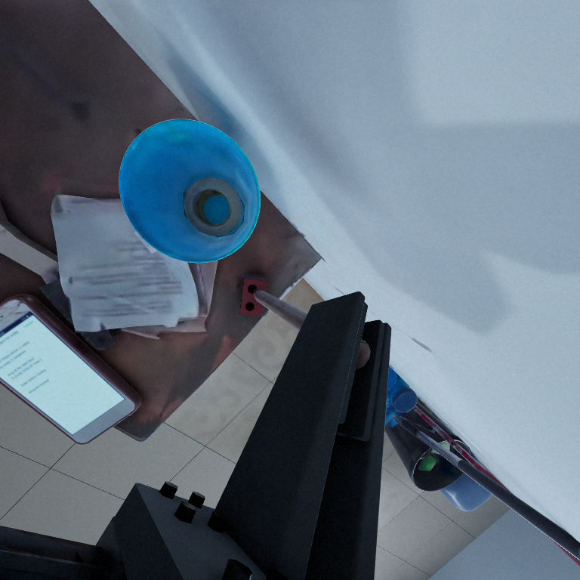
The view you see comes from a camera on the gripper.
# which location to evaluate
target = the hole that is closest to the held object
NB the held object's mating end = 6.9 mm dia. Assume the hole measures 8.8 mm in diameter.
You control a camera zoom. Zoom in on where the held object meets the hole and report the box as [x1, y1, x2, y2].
[190, 240, 290, 340]
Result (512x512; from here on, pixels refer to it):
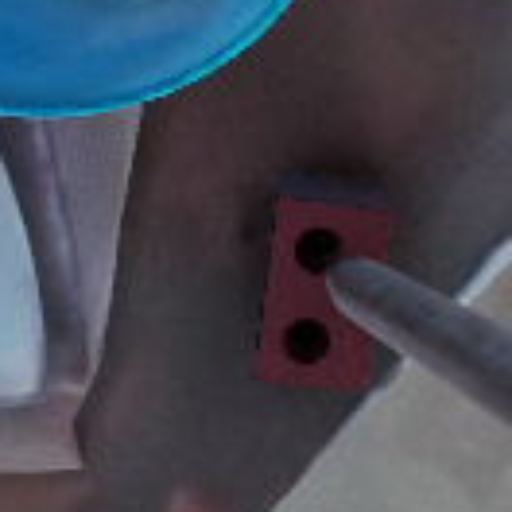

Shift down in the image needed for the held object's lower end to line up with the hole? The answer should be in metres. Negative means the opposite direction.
-0.0011

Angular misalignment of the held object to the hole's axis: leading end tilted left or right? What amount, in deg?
left, 13°

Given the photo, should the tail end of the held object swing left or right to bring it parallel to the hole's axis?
left

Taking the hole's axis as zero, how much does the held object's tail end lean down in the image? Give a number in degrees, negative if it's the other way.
-6

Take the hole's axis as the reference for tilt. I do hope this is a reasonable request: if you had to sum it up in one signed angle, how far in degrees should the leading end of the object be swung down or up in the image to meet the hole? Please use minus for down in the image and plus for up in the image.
+6°

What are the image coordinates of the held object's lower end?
[329, 269]

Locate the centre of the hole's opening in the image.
[318, 251]

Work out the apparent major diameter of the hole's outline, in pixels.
49 px

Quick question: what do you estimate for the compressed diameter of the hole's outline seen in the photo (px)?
47 px

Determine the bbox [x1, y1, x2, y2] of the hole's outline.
[294, 227, 343, 274]

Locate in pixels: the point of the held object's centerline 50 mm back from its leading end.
[421, 323]

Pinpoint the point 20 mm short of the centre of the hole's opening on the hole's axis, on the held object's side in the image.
[321, 281]

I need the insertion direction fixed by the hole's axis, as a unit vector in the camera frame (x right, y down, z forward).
[-0.18, -0.25, 0.95]

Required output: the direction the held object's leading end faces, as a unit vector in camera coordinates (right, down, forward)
[-0.39, -0.14, 0.91]

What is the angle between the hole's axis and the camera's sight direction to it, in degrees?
14°

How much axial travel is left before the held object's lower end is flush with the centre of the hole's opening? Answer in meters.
Can't tell exactly from nearly end-on: roughly 0.0000 to 0.0210 m. A look from the side would settle it.

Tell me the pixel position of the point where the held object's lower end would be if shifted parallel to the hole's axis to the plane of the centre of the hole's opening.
[327, 256]

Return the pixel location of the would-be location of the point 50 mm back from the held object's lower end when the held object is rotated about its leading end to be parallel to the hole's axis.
[339, 366]
